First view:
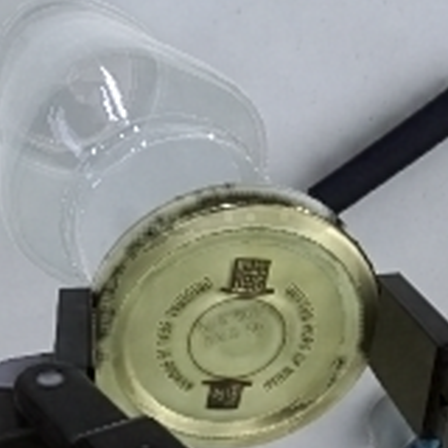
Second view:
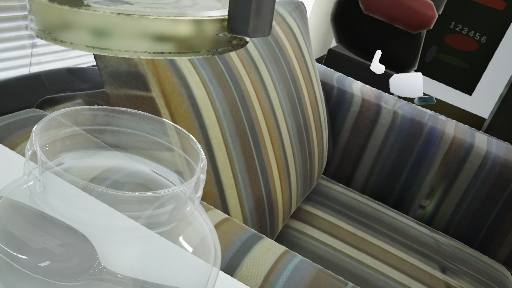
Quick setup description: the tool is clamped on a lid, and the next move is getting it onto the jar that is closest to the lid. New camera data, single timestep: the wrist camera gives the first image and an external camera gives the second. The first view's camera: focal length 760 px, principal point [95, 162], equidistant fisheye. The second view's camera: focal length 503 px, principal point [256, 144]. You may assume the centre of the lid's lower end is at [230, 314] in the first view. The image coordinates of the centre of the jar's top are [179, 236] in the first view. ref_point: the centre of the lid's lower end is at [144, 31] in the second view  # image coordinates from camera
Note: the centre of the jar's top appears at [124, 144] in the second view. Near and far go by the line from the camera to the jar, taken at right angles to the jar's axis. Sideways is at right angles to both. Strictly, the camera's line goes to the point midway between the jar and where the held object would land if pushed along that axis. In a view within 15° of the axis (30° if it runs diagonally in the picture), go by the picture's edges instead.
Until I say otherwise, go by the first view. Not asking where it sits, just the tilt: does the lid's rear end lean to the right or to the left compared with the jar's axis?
left
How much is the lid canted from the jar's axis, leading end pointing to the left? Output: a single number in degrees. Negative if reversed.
-10
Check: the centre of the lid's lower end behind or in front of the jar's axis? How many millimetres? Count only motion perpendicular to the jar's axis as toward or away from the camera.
in front, 1 mm
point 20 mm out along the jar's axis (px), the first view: [204, 271]
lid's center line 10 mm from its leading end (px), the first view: [238, 340]
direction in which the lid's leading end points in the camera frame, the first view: [-0.02, -0.37, 0.93]
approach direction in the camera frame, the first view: [-0.22, -0.35, 0.91]
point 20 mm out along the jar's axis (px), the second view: [134, 92]
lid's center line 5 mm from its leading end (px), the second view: [144, 14]
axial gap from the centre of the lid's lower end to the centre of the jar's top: 41 mm
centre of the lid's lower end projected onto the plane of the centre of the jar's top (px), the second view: [122, 143]
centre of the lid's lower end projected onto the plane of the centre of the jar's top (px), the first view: [175, 236]
